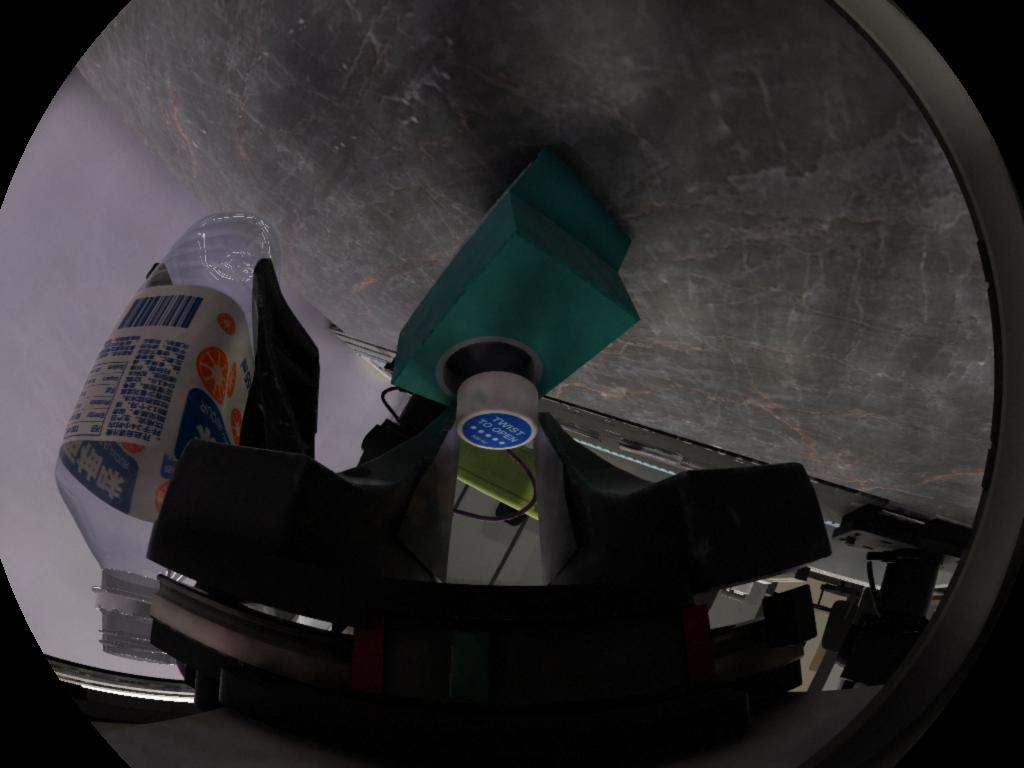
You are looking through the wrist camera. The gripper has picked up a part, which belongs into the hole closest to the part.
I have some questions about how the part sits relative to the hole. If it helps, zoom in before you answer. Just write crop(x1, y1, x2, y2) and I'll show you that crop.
crop(360, 290, 540, 470)
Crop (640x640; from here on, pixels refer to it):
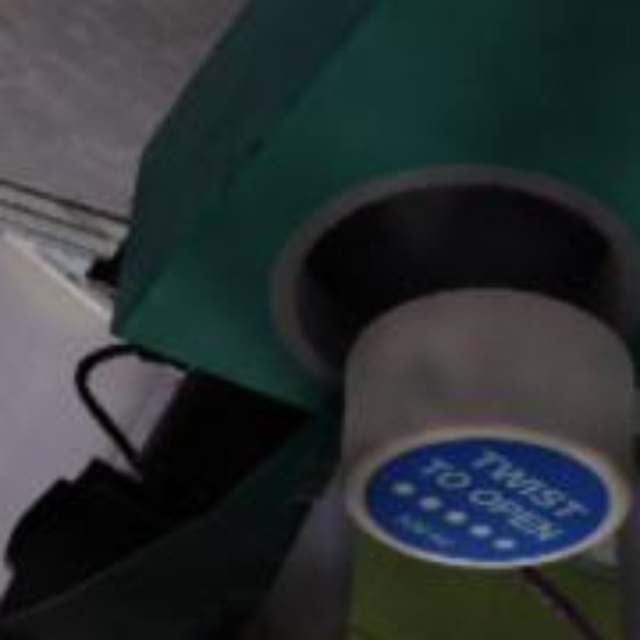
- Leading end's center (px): (490, 378)
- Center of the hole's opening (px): (459, 302)
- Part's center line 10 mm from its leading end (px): (487, 457)
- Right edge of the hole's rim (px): (624, 293)
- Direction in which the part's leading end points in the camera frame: [0.00, -0.80, 0.60]
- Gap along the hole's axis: 1.5 mm
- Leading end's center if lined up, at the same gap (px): (459, 313)
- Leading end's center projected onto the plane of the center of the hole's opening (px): (489, 367)
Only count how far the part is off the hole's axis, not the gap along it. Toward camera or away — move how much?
10.9 mm toward the camera.
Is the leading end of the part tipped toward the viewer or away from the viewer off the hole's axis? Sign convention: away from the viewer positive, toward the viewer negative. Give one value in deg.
-2
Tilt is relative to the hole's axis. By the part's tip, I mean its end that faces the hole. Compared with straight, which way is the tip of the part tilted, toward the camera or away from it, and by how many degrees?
Toward the camera, 2°
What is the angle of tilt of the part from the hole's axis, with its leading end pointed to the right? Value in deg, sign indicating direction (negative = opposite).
+4
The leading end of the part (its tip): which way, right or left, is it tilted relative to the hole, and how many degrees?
Right, 4°
